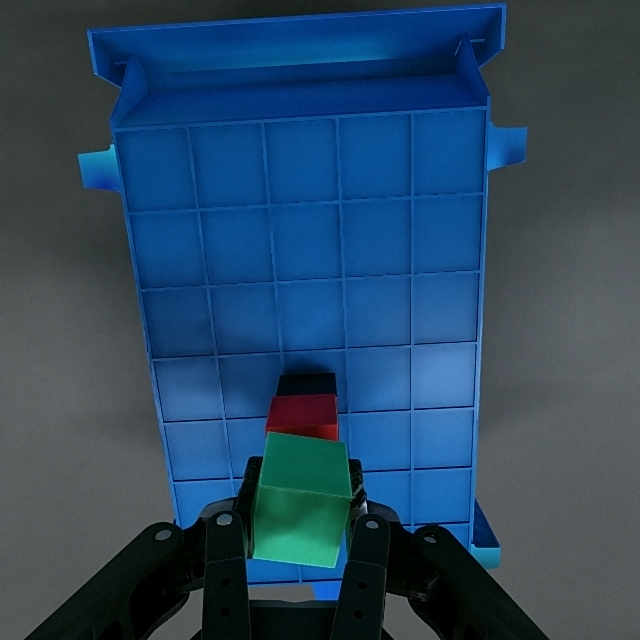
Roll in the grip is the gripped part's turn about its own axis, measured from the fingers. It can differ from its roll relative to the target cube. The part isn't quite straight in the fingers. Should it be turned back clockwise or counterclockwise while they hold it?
It should be turned back counterclockwise, 10 degrees.
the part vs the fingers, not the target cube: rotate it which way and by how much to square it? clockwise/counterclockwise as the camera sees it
counterclockwise, 10°
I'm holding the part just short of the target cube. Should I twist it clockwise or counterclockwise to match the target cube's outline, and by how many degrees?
Counterclockwise, 13 degrees.
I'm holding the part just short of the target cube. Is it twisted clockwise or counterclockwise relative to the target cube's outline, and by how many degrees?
Clockwise, 13 degrees.
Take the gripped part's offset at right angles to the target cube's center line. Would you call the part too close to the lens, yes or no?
Yes
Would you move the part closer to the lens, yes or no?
No
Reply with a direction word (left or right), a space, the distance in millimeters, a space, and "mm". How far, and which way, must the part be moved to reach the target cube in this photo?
right 1 mm
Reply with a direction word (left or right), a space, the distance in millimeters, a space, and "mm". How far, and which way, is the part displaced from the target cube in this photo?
left 1 mm
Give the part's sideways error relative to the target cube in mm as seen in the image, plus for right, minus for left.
-1 mm
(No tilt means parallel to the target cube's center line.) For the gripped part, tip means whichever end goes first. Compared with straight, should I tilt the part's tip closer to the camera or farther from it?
Farther from the camera.
